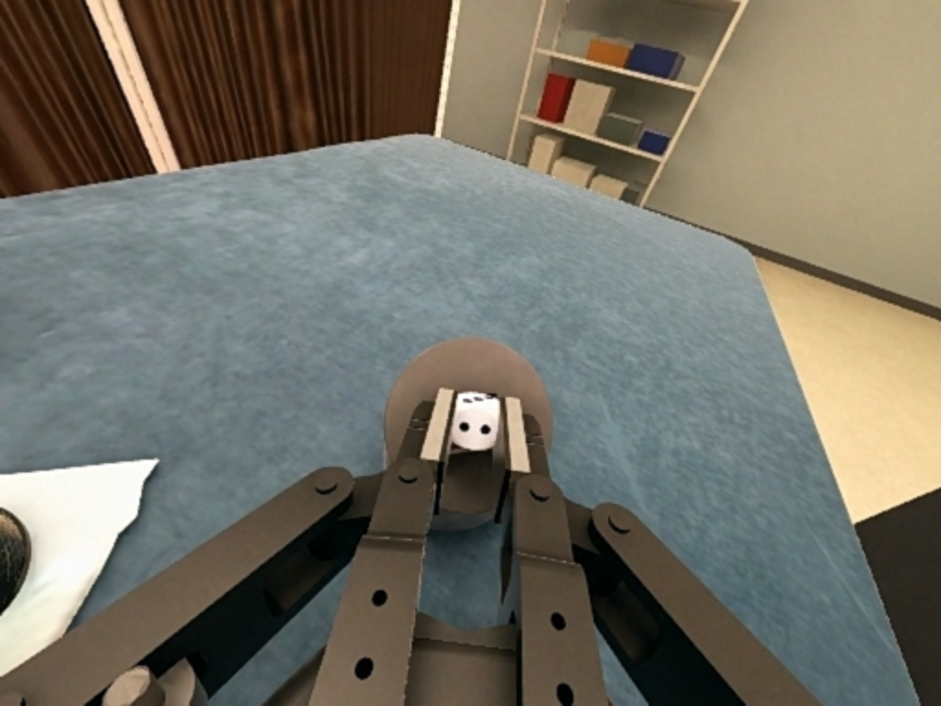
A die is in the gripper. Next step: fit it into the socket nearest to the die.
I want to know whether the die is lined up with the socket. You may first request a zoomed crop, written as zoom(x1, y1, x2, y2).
zoom(390, 330, 580, 520)
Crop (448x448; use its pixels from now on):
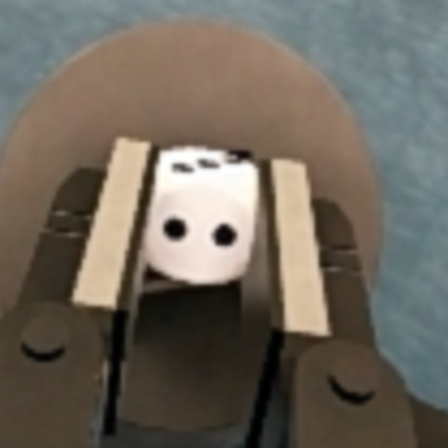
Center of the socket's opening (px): [195, 219]
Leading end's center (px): [202, 196]
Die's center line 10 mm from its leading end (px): [200, 217]
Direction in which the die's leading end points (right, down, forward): [0.04, -0.16, 0.99]
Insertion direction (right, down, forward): [-0.21, 0.13, 0.97]
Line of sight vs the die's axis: 19°
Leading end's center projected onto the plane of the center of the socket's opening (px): [197, 195]
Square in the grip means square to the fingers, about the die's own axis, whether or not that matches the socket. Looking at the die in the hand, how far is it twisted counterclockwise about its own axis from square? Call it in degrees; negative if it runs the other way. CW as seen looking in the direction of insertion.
0
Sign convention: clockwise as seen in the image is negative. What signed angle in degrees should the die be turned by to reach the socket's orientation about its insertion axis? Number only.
11
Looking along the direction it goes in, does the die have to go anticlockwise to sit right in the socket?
Yes
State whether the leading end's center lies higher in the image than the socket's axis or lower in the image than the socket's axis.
Higher
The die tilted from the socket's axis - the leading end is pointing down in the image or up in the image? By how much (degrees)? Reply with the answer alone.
Up, 17°
